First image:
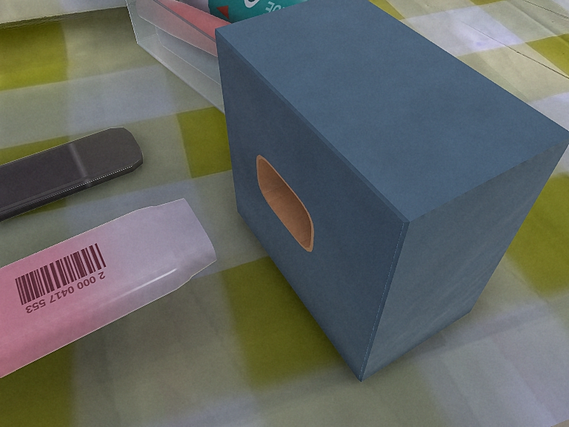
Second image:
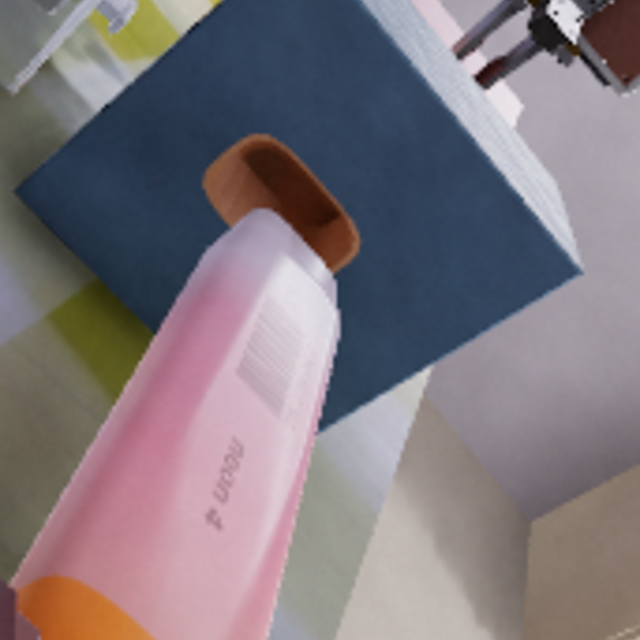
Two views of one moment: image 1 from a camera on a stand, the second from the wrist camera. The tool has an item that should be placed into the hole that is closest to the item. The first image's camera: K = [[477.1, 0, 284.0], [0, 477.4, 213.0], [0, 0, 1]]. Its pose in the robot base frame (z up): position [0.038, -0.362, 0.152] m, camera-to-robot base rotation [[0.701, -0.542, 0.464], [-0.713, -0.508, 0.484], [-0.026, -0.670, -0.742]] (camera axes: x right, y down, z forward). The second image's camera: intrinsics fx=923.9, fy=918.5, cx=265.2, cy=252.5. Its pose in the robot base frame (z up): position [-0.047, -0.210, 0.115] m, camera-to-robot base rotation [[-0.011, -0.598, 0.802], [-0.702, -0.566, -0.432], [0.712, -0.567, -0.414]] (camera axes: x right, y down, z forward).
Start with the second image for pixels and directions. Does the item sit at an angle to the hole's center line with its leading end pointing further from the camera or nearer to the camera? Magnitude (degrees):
1° nearer
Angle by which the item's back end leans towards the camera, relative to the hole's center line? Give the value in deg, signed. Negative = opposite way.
-1
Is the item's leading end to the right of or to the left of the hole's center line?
right
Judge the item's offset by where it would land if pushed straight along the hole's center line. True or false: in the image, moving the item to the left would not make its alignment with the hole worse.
True
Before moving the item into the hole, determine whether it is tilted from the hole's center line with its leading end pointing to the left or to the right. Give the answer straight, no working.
right
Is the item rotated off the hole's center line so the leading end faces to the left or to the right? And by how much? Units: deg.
2° right
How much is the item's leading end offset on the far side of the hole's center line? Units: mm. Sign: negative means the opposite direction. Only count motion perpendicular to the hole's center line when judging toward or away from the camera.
-4.8
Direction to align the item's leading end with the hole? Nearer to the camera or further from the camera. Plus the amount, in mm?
4.8 mm further
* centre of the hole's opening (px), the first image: [283, 202]
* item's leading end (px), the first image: [199, 228]
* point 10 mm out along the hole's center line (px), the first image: [255, 215]
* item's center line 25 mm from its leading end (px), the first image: [113, 268]
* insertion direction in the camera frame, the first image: [0.85, -0.40, 0.33]
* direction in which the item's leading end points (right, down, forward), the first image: [0.86, -0.41, 0.30]
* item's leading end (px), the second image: [285, 259]
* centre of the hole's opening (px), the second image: [281, 213]
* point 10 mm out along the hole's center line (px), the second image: [274, 233]
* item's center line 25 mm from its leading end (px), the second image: [255, 335]
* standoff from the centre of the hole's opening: 27.7 mm
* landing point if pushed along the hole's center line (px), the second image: [305, 198]
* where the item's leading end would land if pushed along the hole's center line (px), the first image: [284, 190]
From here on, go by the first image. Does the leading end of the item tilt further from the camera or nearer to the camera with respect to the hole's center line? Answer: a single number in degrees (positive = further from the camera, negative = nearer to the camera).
-2
